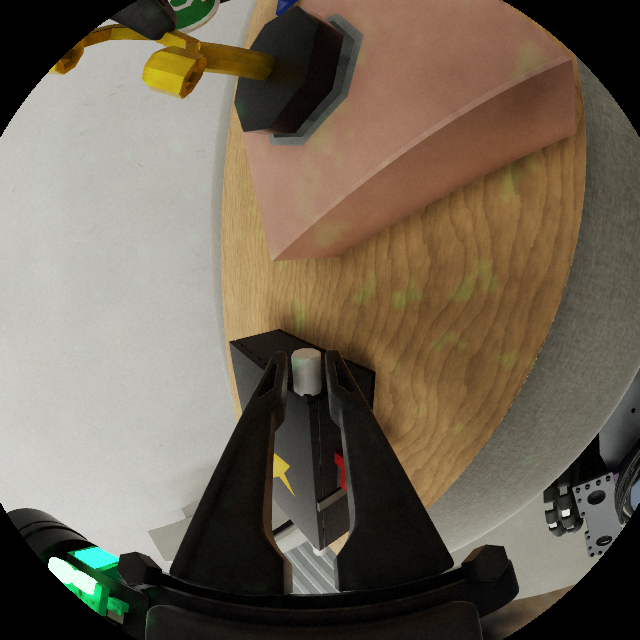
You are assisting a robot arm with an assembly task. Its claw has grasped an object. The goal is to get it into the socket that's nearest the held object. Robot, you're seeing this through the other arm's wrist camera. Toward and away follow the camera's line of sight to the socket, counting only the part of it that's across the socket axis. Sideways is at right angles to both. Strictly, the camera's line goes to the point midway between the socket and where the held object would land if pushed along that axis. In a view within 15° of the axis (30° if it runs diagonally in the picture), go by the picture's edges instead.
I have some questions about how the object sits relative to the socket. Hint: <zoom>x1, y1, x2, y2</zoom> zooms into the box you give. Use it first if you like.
<zoom>170, 0, 420, 250</zoom>
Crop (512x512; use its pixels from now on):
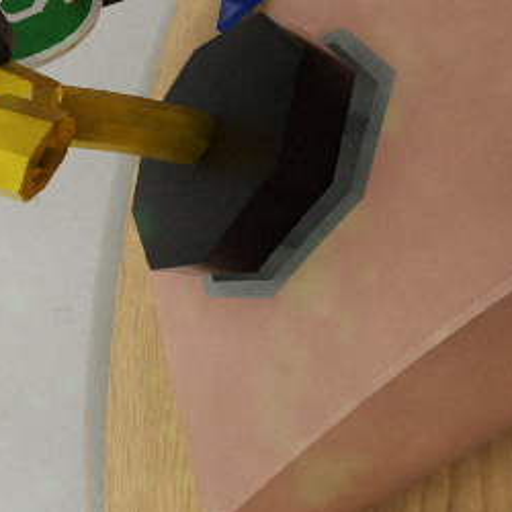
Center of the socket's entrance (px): [268, 159]
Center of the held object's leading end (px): [250, 153]
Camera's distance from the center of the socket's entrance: 10.0 cm
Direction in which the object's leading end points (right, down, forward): [0.75, -0.27, 0.60]
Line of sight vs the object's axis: 61°
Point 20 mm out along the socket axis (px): [157, 128]
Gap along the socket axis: 3 mm
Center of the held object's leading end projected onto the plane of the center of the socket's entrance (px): [267, 159]
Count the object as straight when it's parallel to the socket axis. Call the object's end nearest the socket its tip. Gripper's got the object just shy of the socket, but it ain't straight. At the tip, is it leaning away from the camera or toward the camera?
Away
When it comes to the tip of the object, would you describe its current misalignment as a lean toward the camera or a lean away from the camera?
Away
